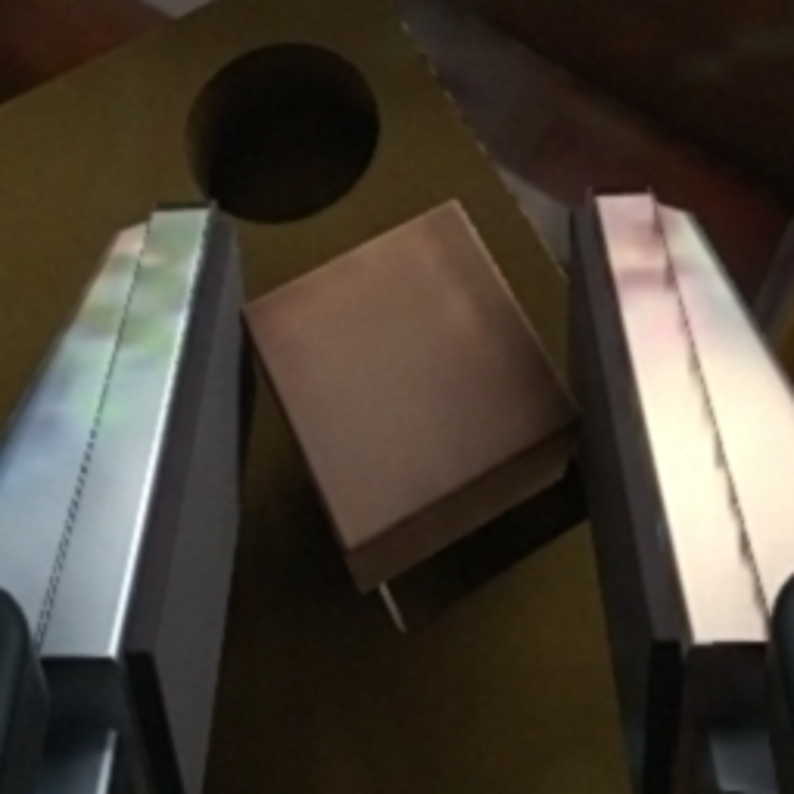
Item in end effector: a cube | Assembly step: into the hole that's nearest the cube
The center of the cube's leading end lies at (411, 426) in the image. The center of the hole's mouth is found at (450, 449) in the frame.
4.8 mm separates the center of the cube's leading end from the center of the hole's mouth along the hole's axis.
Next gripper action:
Swing the cube's back end 4 degrees to the left, pivoting on its leading end. Shift the cube 3.0 mm to the right and 0.9 mm toward the bottom of the picture. Then push it straight in.
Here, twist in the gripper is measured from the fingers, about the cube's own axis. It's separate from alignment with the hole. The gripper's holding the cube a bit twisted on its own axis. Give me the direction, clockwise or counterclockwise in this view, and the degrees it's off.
Counterclockwise, 26°
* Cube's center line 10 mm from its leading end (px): (408, 395)
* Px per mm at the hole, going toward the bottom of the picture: 11.8
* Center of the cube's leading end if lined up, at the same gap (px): (446, 436)
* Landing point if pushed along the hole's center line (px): (416, 439)
